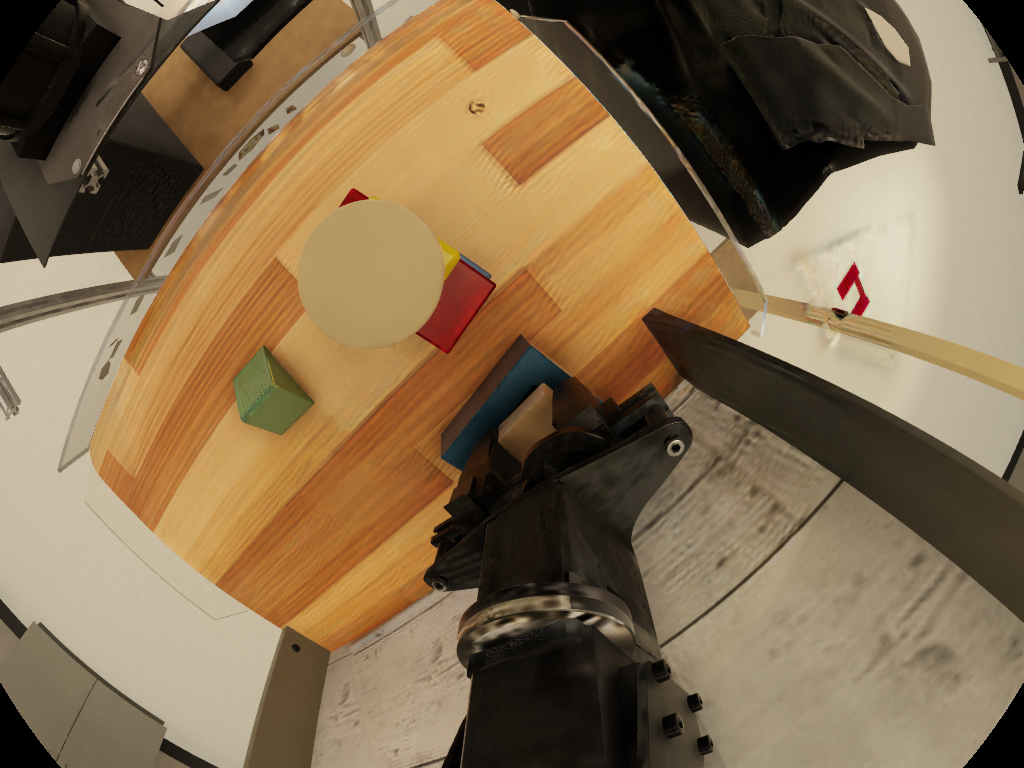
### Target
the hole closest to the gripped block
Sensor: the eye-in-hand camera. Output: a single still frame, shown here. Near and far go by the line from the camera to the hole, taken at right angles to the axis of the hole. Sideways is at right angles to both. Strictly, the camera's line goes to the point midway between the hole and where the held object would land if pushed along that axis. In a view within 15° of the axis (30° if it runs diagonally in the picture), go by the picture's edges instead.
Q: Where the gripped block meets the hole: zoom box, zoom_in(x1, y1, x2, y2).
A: zoom_in(480, 340, 650, 510)
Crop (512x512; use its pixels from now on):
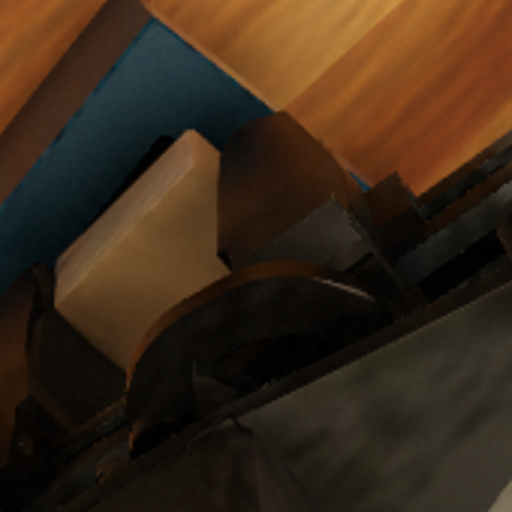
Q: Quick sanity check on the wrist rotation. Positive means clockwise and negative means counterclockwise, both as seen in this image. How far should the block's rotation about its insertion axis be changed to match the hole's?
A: -2.4°
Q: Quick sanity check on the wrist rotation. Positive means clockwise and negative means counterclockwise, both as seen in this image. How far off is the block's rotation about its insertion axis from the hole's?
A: 2.4°
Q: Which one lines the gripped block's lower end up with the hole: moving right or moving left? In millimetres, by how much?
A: Left, 3.3 mm
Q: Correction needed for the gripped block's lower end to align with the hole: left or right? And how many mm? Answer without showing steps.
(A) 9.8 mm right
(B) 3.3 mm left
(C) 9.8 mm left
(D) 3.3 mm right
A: B
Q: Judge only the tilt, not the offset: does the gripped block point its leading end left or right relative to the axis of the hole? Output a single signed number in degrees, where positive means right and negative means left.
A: +11.6
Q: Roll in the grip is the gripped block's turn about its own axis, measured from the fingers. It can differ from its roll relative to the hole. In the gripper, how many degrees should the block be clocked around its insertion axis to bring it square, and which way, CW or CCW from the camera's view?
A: 8.4° CW
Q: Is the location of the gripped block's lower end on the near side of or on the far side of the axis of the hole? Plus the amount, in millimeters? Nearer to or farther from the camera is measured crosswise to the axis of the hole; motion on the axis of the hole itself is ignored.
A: Near side, 3.2 mm
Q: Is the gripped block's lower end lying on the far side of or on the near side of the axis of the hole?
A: Near side
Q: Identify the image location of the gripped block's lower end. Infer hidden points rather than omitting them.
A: x=194, y=256
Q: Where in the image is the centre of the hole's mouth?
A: x=175, y=269
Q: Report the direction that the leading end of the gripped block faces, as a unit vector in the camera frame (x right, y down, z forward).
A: [0.03, -0.38, 0.92]
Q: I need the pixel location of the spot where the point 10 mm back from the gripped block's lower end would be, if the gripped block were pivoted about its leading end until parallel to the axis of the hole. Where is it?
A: x=210, y=283
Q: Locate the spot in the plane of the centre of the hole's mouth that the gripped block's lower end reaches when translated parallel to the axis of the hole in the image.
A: x=185, y=242
